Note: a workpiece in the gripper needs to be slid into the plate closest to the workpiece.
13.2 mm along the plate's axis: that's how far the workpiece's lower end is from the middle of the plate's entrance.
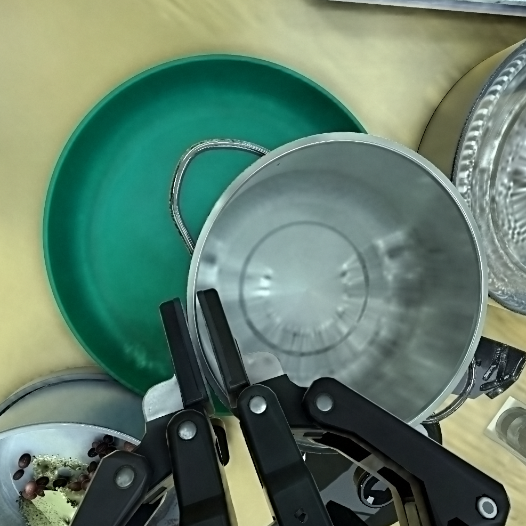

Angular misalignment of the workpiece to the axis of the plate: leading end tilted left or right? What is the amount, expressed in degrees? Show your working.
Leading end at (305, 289)
50 mm back along its center line: (345, 299)
If it were straight, that would be at (341, 315)
The difference has a component of 4.2 px right
At about 2.47 px/mm, that's 4.2 / 2.47 = 1.7 mm
Its tail end leans asin(1.7 / 50) = 2° that way, so its leading end points left
So: Left, 2°
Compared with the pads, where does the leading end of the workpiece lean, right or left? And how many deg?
0°
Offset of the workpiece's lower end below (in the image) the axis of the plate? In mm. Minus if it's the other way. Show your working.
Leading end at (305, 289), plate at (238, 254)
Gap along the axis ≈ 13.2 mm
Pushed straight in, it lands at (298, 284)
Its miss has a component of 32.0 px down in the image
Scale that way ≈ 1.87 px/mm
Offset = 32.0 / 1.87 = 17.1 mm
So: 17.1
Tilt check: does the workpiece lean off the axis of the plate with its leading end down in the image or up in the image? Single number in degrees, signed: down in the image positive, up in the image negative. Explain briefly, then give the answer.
Leading end at (305, 289)
50 mm back along its center line: (345, 299)
If it were straight, that would be at (341, 315)
The difference has a component of 15.6 px up in the image
At about 2.52 px/mm, that's 15.6 / 2.52 = 6.2 mm
Its tail end leans asin(6.2 / 50) = 7° that way, so its leading end points down in the image
So: 7
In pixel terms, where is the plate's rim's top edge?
(234, 59)
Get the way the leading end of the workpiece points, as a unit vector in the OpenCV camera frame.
[-0.22, -0.11, 0.97]
